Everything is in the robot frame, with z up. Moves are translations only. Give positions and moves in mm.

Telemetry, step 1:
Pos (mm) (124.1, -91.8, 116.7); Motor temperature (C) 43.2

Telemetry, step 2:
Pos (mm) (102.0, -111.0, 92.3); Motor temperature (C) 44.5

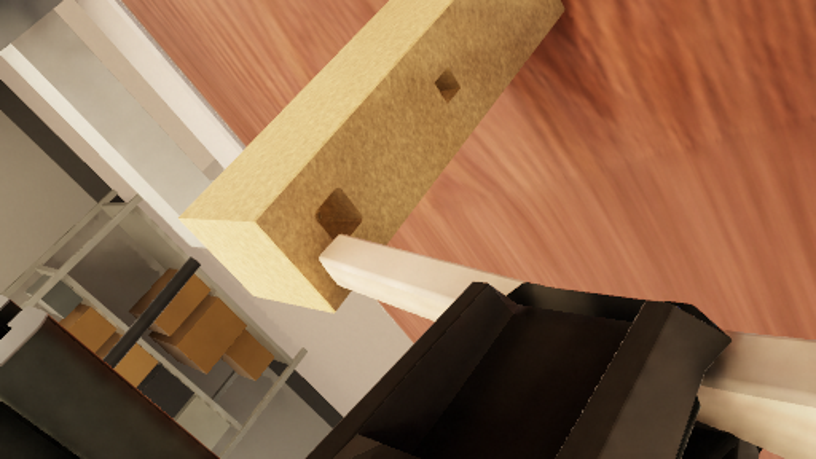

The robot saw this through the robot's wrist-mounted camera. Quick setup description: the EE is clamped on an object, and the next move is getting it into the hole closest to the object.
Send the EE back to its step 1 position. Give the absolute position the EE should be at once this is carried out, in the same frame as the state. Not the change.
(124.1, -91.8, 116.7)
